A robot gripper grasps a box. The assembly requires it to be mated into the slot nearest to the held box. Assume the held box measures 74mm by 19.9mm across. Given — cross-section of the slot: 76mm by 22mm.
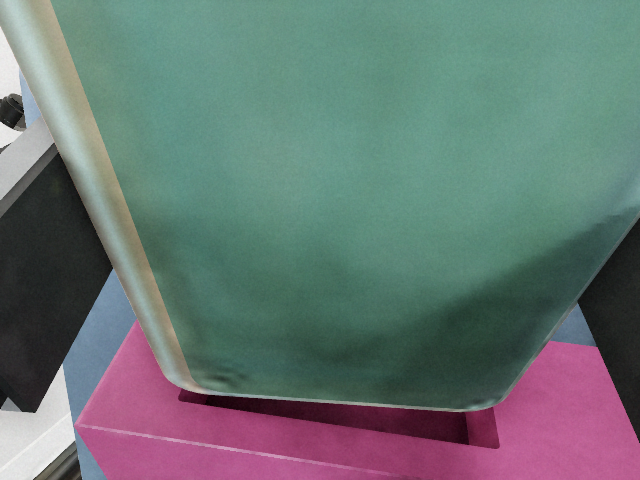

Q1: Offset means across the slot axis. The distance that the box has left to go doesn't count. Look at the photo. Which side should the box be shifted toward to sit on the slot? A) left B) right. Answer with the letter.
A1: B

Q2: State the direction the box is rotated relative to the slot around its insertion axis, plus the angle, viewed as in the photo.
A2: counterclockwise, 5°

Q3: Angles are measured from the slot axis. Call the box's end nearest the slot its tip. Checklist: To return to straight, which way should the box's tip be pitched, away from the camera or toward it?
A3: The tip should be pitched 6° toward the camera.
